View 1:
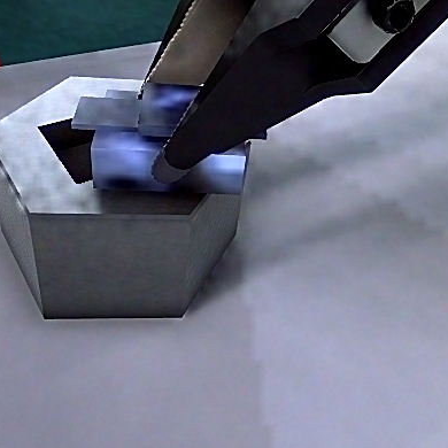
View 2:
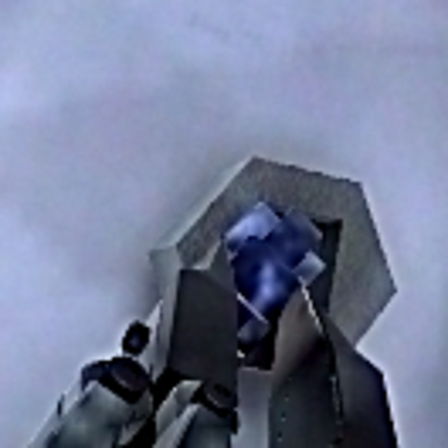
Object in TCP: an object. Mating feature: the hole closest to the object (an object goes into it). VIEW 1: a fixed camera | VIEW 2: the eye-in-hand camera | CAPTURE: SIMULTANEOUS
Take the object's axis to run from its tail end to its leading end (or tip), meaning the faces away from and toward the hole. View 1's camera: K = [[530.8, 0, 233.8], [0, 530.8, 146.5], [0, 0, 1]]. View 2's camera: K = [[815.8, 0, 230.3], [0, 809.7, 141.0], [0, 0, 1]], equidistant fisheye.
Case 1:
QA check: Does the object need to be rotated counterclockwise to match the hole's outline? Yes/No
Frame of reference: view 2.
Yes
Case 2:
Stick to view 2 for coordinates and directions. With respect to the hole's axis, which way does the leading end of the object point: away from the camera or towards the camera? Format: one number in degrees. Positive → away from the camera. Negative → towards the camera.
-1
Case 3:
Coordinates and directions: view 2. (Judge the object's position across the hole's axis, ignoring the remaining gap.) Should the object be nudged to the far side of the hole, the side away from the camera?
Yes
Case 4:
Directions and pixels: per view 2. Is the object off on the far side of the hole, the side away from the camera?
No
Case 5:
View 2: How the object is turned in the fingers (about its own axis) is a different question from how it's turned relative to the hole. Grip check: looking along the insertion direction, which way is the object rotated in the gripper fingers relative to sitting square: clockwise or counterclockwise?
Clockwise
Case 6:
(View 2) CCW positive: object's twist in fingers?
-17°
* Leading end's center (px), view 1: (170, 159)
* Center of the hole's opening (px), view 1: (121, 135)
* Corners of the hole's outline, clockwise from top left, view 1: (37, 126), (156, 97), (204, 143), (76, 184)
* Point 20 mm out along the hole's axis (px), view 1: (120, 44)
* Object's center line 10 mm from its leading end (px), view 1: (172, 115)
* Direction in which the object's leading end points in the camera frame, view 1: [-0.10, 0.80, 0.59]
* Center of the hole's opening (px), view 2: (292, 270)
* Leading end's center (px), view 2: (240, 280)
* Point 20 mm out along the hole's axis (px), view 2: (331, 265)
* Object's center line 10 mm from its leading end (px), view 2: (256, 278)
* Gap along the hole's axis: 0 mm
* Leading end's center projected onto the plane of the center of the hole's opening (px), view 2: (239, 280)
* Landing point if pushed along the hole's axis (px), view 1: (170, 160)
